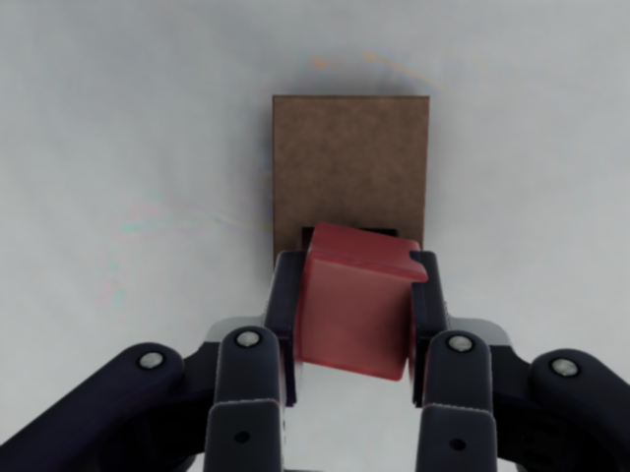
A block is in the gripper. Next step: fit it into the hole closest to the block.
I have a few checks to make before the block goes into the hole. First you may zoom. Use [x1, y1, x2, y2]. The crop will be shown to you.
[260, 160, 500, 400]
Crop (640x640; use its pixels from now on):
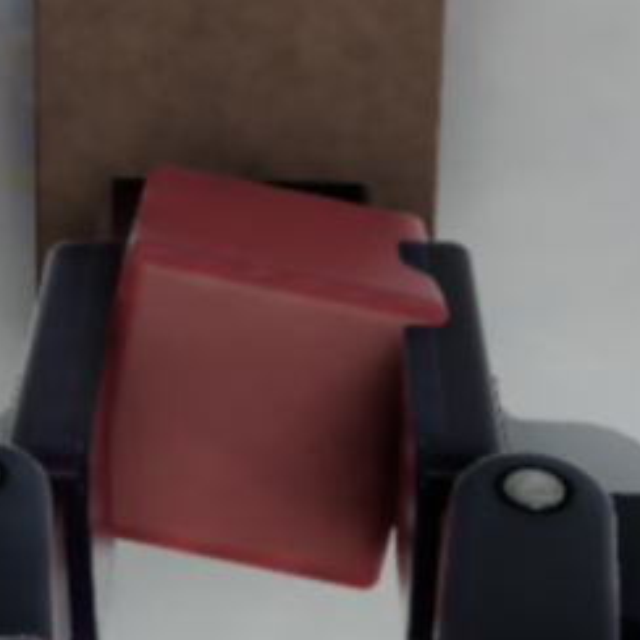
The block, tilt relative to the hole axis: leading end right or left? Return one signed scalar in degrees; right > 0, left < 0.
0
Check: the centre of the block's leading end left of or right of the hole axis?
Right
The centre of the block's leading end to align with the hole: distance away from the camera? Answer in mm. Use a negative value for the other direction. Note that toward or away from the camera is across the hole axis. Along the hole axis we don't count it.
2.0
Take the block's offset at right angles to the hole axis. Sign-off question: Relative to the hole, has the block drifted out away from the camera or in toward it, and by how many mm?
In toward the camera, 2.0 mm
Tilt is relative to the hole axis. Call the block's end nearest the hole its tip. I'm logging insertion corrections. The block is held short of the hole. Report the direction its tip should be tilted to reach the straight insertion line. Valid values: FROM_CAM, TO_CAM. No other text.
FROM_CAM
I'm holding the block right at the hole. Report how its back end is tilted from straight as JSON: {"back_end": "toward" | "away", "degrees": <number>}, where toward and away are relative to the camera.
{"back_end": "away", "degrees": 5}
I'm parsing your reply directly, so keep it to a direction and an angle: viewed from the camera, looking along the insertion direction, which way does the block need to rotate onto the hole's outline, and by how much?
counterclockwise 11°
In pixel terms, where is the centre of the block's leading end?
(259, 313)
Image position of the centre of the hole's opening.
(231, 312)
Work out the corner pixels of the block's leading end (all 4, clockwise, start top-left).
(151, 157), (425, 214), (361, 463), (101, 408)
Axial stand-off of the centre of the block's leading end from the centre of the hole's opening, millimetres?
6.9 mm
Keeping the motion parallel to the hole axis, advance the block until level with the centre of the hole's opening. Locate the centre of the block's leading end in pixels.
(259, 297)
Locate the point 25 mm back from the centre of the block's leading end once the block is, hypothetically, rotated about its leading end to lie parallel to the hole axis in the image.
(255, 385)
